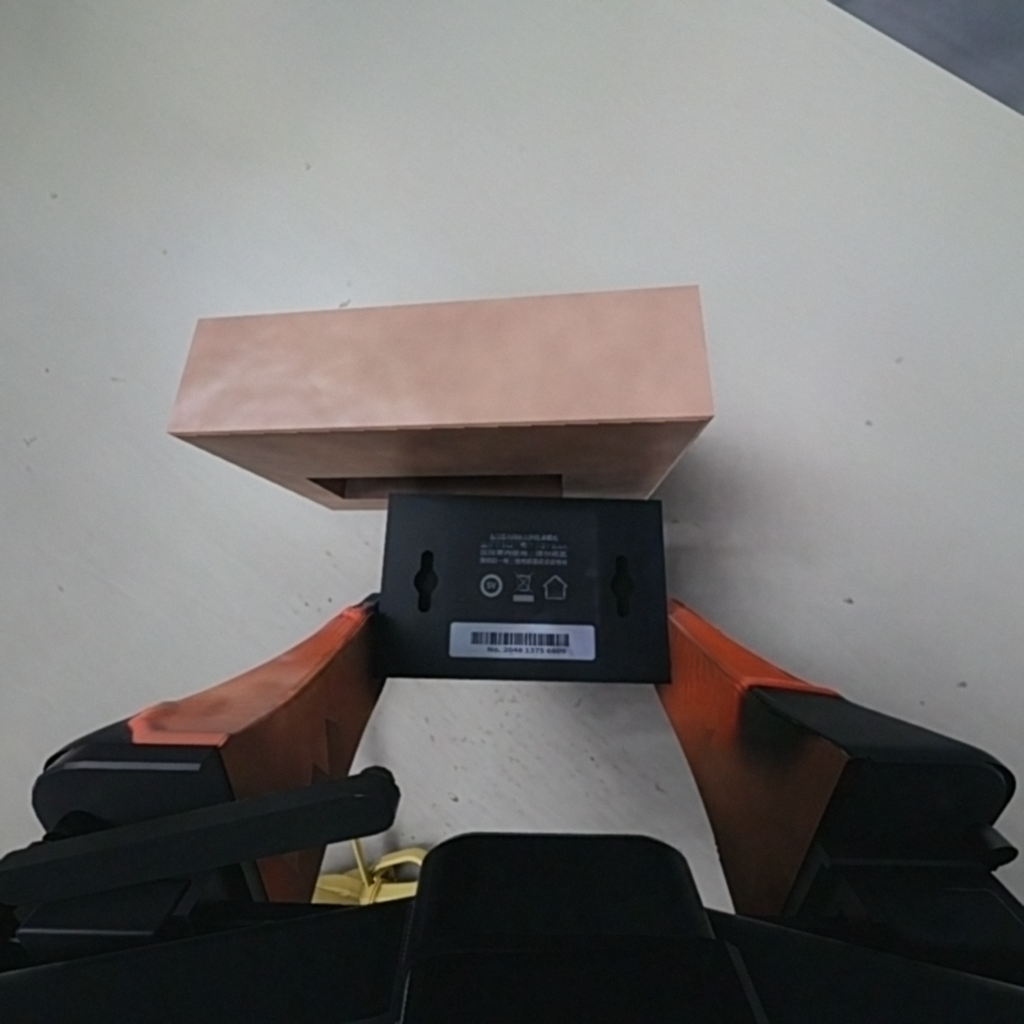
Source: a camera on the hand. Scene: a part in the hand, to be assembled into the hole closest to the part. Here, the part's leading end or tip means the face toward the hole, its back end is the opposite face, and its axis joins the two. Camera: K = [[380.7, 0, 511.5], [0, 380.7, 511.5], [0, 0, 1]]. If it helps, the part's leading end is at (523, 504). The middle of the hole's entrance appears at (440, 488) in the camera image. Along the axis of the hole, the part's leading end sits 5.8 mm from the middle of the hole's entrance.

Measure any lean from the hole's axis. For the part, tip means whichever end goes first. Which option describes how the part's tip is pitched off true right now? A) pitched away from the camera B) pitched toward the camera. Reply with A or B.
B
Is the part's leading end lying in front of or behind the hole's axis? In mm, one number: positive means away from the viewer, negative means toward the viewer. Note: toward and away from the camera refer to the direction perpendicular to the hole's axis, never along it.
-5.1
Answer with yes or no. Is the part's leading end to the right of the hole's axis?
Yes
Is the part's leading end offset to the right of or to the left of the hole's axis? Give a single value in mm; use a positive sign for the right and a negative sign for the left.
28.1
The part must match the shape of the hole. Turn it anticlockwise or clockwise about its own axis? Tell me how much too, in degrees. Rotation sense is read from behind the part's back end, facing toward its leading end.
7 degrees anticlockwise
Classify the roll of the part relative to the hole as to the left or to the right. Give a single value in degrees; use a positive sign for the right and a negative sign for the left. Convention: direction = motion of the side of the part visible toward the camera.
7
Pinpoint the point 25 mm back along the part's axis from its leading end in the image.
(522, 581)
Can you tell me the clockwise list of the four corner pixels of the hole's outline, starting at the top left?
(305, 478), (564, 474), (562, 497), (344, 499)
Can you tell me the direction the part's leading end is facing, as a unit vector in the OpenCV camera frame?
[0.02, -0.98, 0.19]
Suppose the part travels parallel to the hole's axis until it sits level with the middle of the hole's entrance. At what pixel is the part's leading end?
(524, 487)
